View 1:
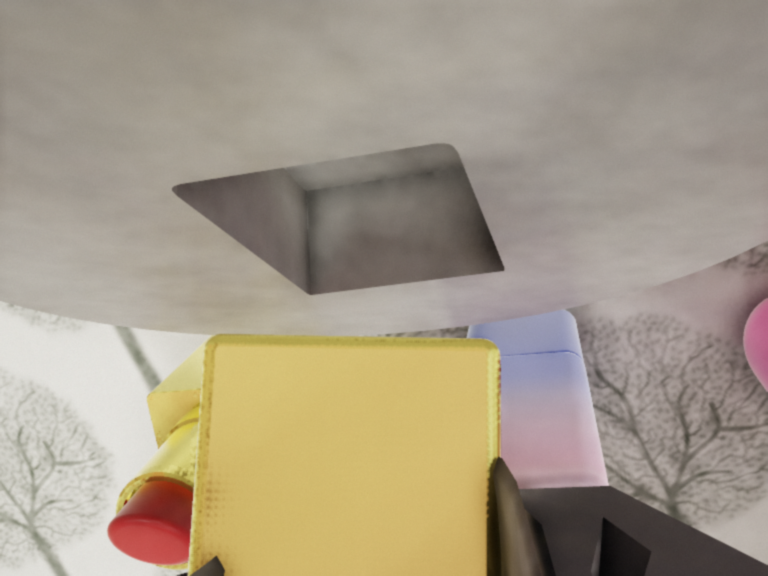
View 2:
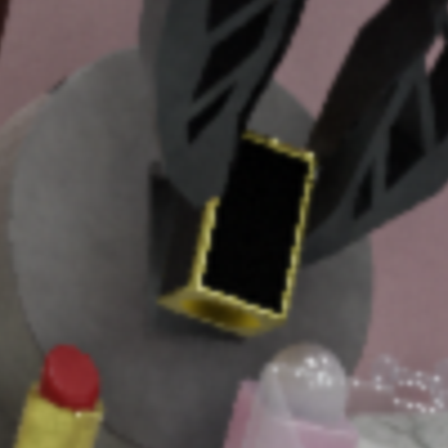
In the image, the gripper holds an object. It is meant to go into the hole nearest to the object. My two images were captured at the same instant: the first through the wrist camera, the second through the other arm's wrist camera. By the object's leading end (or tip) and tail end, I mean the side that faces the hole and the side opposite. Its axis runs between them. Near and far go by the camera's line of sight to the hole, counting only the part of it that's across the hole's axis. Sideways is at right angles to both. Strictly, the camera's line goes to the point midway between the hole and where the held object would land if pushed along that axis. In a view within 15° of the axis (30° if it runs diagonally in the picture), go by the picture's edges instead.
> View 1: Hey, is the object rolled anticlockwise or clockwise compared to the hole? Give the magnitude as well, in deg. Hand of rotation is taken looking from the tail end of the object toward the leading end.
clockwise, 12 degrees

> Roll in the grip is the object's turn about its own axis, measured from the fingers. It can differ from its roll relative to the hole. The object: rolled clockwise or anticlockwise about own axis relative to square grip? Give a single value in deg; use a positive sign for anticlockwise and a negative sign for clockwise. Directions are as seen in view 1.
2

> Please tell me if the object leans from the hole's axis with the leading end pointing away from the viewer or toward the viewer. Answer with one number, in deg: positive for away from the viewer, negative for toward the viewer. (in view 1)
-3

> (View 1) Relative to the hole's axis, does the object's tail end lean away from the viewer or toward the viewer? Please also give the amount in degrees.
away, 3 degrees

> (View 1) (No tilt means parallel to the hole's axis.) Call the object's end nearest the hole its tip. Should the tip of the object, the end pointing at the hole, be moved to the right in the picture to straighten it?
No
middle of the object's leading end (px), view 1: (363, 364)
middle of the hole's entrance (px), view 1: (364, 236)
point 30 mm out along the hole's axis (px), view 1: (384, 573)
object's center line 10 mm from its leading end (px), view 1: (360, 479)
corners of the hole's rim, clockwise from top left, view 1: (164, 186), (453, 140), (505, 270), (309, 295)
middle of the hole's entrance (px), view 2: (197, 251)
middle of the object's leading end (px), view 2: (219, 239)
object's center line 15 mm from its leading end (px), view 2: (245, 226)
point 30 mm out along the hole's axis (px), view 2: (261, 223)
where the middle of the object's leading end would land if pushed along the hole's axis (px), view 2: (194, 249)
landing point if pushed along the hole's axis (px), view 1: (356, 236)

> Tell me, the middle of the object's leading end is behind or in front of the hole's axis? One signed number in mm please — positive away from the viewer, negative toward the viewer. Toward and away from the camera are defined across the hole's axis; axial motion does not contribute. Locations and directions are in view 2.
-1

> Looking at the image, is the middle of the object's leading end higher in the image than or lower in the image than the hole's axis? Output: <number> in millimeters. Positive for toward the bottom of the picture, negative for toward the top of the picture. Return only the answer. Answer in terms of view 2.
0
